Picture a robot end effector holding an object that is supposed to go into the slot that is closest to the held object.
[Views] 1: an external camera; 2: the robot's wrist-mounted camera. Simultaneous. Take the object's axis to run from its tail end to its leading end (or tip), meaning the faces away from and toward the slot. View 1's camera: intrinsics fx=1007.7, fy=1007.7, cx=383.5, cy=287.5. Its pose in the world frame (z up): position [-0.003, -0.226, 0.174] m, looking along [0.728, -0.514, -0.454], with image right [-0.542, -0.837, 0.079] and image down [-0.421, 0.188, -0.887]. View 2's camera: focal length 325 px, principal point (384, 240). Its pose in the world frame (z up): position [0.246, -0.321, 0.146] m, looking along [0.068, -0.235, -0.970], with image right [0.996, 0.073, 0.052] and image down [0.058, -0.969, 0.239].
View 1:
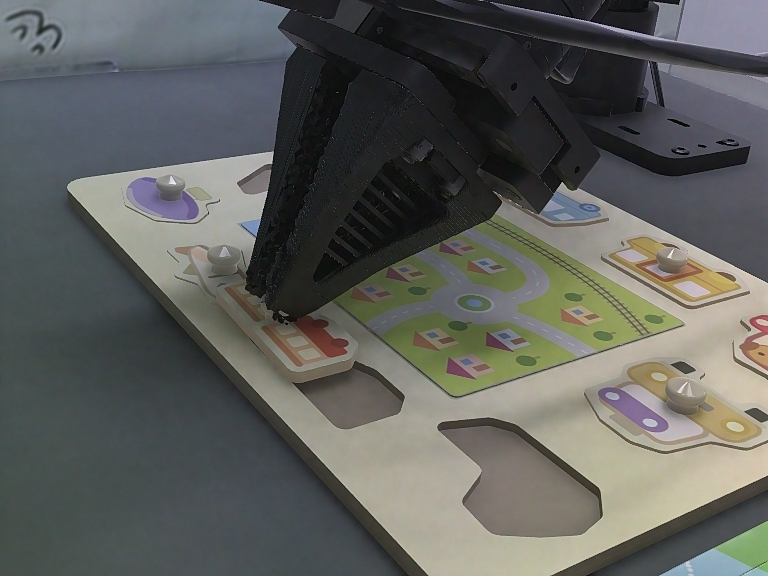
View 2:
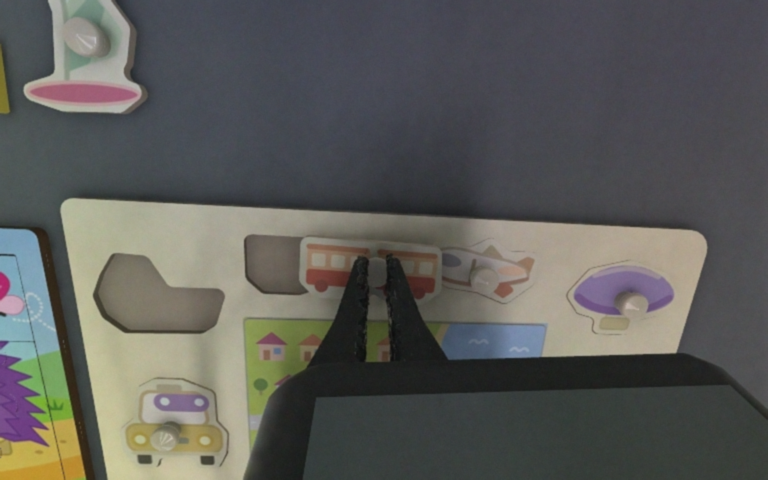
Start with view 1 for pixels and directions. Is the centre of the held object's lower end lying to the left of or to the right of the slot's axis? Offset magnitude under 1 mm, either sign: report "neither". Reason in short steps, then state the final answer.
Leading end at (286, 328), slot at (326, 368)
Gap along the axis ≈ 1.8 mm
Pushed straight in, it lands at (286, 333)
Its miss has a component of 42.2 px left
Scale that way ≈ 3.11 px/mm
Offset = 42.2 / 3.11 = 13.6 mm
=> Left
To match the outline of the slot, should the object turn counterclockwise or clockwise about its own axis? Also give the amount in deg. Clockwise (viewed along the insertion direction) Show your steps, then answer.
Across its leading end, its midline runs from (249, 336) to (322, 319)
Matched to the slot, that would run from (249, 337) to (321, 319)
So it's rolled about 1° clockwise
=> Counterclockwise, 1°
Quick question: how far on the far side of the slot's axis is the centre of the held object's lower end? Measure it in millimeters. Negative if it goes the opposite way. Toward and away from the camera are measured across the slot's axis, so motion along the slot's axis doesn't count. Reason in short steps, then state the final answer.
View 1: leading end at (286, 328), slot at (326, 368)
View 2: leading end at (372, 269), slot at (316, 267)
Let g be the gap along the axis, d the offset away from view 1's camera, and s the offset to the right in view 1
s ≈ -13.6 mm
In view 1 it looks 12.4 mm out along the axis: 0.85 g + 0.53 d + 0.01 s = 12.4
In view 2 it looks 22.7 mm across the axis (right is positive): 0.99 d - 0.15 s = 22.7
Solving: g = 1.7 mm, d = 20.9 mm
=> 20.9
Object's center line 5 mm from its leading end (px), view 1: (286, 315)
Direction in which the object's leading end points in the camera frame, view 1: [-0.07, 0.88, 0.46]
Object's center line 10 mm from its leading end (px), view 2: (372, 277)
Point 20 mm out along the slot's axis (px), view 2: (308, 284)
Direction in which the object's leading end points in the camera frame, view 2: [-0.05, -0.22, 0.97]
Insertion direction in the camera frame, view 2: [-0.05, -0.24, 0.97]
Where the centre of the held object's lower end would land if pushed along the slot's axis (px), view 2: (372, 268)
